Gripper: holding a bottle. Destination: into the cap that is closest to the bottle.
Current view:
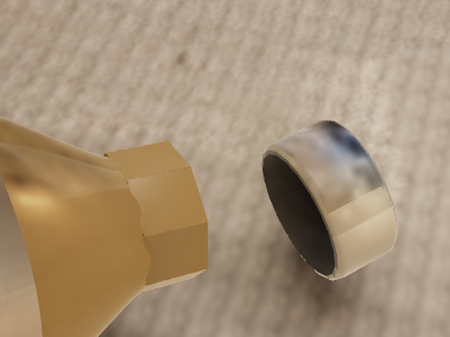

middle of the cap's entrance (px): [298, 215]
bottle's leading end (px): [180, 211]
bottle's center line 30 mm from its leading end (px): [36, 245]
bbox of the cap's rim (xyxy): [263, 153, 335, 275]
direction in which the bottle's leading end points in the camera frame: [0.83, -0.22, 0.51]
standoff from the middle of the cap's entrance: 2.57 cm
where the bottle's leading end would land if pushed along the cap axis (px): [284, 160]
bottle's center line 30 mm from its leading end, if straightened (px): [45, 276]
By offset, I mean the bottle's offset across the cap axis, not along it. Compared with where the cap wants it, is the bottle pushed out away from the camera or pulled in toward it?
Pulled in
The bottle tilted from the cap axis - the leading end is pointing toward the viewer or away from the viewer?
away
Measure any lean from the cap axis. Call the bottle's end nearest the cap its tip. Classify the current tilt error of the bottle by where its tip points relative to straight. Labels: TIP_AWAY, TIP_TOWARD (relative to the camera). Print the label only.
TIP_AWAY
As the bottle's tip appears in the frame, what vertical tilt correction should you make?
Tip tilted up
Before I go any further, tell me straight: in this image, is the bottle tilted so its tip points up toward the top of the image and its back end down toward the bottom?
No
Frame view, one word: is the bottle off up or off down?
up
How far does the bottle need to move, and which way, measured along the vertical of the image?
12.6 mm toward the bottom
